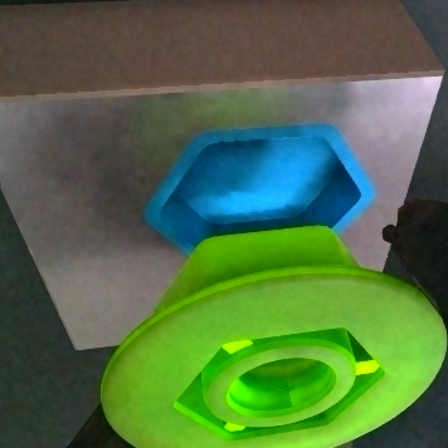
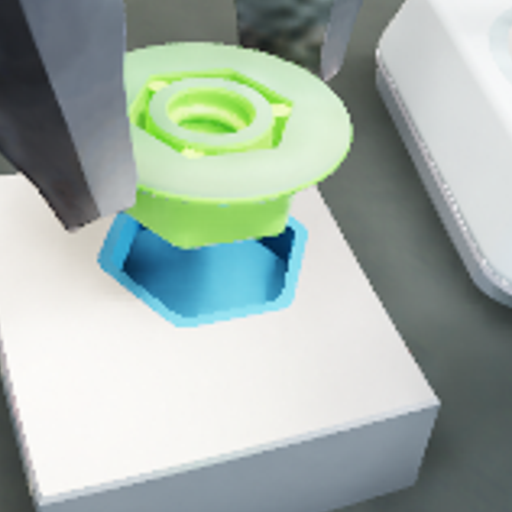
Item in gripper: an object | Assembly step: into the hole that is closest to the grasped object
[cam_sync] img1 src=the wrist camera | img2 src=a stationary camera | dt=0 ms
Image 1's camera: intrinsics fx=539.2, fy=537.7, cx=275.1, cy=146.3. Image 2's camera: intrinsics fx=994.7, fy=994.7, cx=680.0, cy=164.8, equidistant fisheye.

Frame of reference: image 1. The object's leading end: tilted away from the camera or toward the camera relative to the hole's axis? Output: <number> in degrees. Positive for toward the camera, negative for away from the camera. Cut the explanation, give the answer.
-6
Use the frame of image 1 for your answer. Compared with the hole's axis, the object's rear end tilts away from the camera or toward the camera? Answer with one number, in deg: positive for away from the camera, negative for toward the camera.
-6
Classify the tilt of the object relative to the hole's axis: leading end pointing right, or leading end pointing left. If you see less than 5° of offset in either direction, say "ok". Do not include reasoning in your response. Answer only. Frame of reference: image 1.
ok
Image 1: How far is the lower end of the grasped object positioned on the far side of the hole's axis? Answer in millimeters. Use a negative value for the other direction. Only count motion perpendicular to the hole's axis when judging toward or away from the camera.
1.9
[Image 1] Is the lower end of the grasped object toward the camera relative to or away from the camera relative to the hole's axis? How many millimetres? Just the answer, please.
away, 1.9 mm
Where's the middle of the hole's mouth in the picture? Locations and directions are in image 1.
(263, 205)
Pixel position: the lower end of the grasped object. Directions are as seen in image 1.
(264, 296)
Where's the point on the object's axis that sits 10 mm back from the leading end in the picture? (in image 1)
(279, 372)
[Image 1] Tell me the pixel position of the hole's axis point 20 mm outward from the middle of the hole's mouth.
(287, 342)
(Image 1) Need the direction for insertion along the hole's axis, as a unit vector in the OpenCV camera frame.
[-0.15, -0.68, 0.71]
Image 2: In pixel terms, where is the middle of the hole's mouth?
(205, 245)
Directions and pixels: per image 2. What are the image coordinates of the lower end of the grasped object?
(205, 187)
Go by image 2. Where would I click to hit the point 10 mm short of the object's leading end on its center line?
(209, 122)
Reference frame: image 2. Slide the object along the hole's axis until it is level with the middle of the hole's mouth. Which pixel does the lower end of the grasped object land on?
(199, 257)
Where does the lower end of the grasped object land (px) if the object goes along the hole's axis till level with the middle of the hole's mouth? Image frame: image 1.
(252, 216)
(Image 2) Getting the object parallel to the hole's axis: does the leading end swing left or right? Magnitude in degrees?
left, 1°
